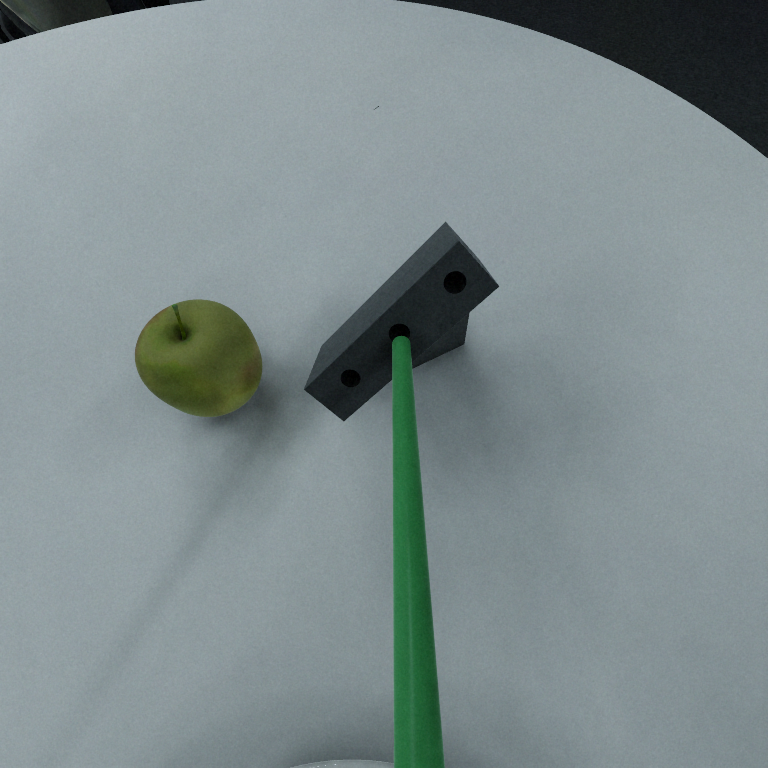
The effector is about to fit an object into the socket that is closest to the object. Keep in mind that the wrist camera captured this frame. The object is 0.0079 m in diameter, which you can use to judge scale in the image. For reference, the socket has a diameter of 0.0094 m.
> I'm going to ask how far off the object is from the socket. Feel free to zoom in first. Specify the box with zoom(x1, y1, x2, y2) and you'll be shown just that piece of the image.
zoom(350, 310, 450, 410)
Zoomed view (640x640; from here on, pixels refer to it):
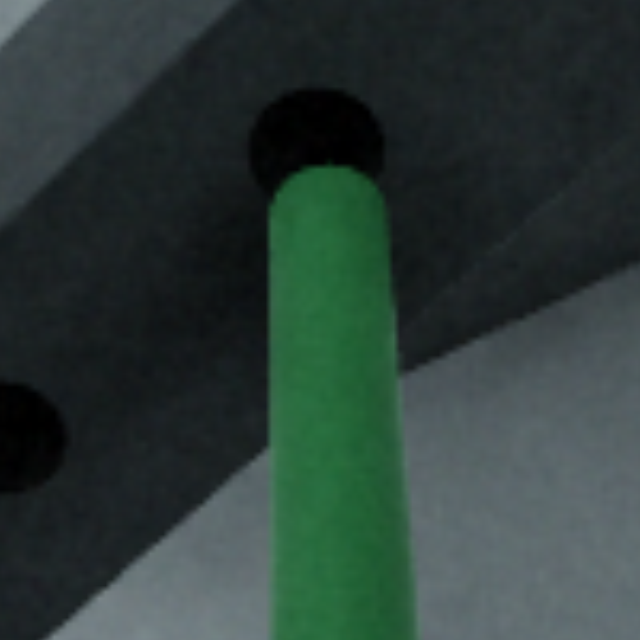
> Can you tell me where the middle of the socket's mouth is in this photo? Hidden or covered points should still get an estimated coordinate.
(316, 151)
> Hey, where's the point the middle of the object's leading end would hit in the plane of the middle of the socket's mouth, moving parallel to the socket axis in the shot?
(327, 187)
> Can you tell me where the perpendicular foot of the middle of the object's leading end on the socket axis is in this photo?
(316, 180)
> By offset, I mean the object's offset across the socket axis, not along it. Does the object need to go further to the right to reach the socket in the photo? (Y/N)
N
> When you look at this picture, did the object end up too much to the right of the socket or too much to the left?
right
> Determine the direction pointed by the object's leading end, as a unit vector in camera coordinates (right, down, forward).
[0.01, -0.55, 0.83]
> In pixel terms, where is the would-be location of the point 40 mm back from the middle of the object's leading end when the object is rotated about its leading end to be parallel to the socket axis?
(330, 513)
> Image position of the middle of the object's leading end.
(327, 217)
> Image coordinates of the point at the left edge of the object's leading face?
(269, 218)
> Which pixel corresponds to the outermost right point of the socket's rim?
(384, 150)
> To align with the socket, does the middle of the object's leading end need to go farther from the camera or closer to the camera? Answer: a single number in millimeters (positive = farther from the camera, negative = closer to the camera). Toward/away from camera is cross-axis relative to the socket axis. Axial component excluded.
-2.7
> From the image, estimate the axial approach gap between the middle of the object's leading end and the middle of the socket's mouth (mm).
5.2 mm
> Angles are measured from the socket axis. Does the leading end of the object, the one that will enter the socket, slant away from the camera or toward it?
toward
